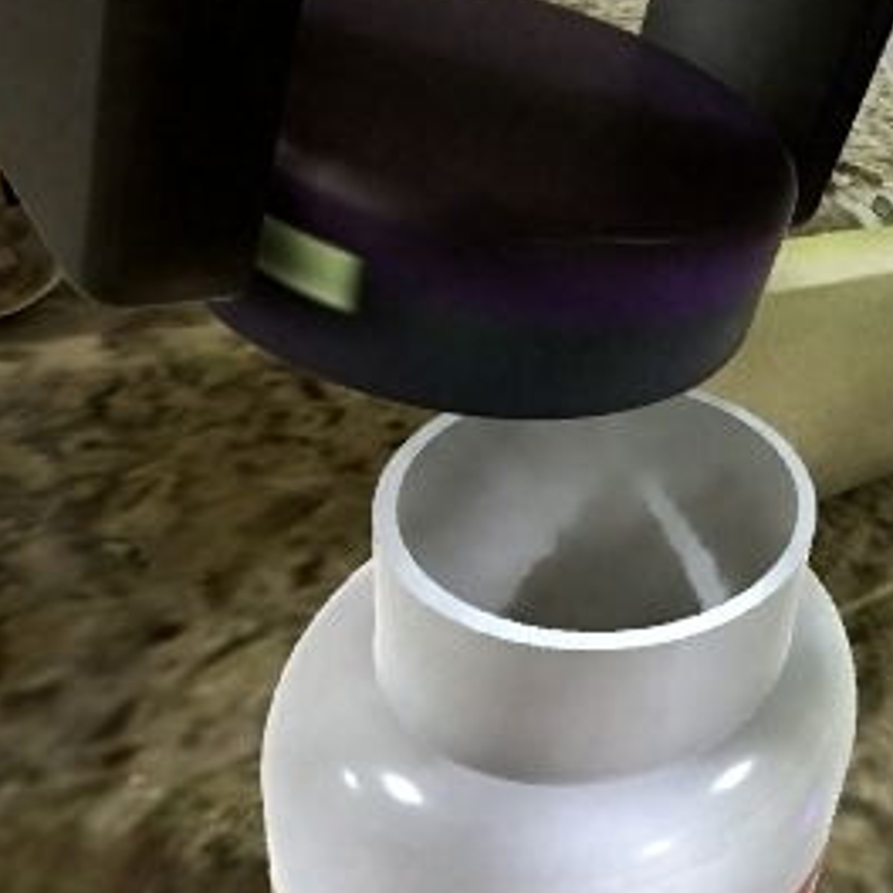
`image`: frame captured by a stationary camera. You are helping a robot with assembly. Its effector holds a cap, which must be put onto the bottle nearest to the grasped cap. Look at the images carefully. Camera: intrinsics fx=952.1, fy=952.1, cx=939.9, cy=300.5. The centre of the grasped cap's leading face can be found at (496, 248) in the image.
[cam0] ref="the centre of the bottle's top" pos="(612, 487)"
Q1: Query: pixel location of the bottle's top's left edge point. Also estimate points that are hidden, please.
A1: (373, 489)

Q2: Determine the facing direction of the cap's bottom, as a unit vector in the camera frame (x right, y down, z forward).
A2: [-0.40, 0.80, 0.44]

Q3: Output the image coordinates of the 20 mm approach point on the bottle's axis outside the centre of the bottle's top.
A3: (635, 273)

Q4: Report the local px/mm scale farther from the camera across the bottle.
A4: 7.8

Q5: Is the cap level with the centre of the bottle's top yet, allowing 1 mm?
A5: No

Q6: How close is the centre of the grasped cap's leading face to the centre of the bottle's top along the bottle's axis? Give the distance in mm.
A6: 18.2 mm

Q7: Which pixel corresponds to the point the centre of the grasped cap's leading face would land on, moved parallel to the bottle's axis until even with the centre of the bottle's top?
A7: (489, 443)

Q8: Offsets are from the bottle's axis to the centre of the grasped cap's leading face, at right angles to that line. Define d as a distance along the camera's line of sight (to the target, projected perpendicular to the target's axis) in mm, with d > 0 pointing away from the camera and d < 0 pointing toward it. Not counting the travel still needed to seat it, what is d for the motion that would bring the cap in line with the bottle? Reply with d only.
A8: -5.9

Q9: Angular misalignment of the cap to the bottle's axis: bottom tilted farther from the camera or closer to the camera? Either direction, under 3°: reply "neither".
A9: Farther

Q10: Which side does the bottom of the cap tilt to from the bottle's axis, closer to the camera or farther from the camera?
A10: Farther

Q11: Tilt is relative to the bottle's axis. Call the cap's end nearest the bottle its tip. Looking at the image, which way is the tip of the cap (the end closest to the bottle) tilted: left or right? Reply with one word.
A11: left
